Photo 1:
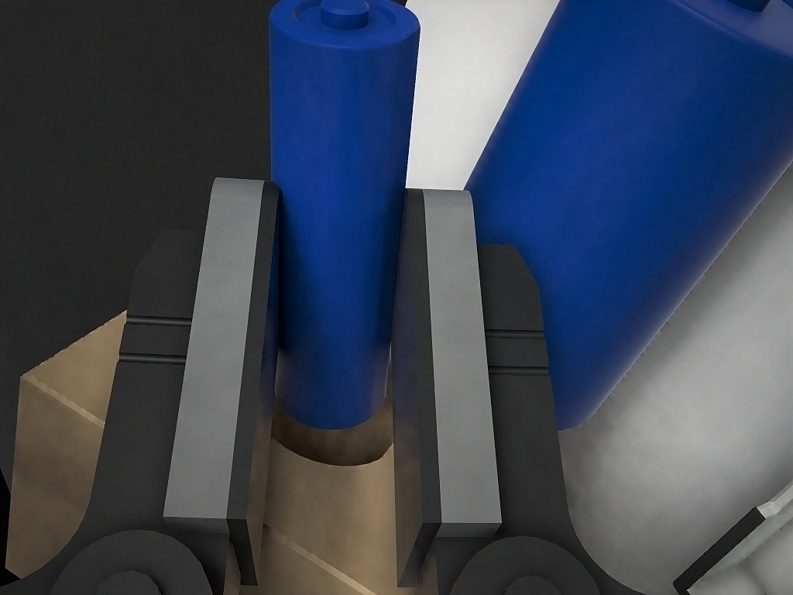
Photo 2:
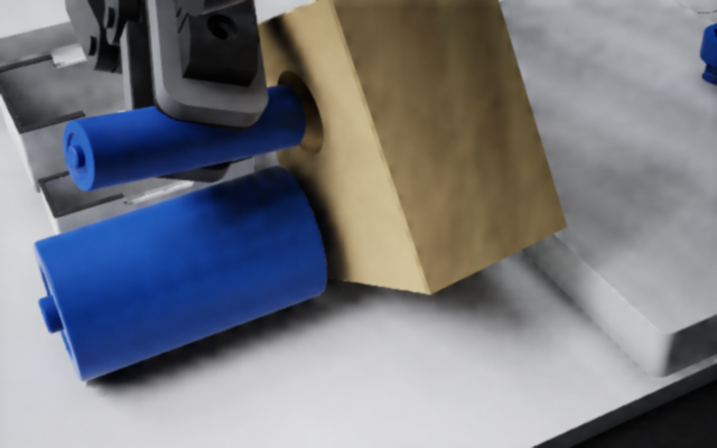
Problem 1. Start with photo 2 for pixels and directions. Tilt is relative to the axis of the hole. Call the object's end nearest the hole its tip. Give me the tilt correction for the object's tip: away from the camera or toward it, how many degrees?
Toward the camera, 11°
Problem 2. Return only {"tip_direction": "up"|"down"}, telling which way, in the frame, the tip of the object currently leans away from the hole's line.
{"tip_direction": "down"}
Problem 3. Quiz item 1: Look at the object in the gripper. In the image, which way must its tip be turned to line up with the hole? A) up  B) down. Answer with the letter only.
A
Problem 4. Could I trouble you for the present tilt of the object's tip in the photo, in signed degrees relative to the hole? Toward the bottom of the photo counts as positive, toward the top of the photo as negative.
+8°
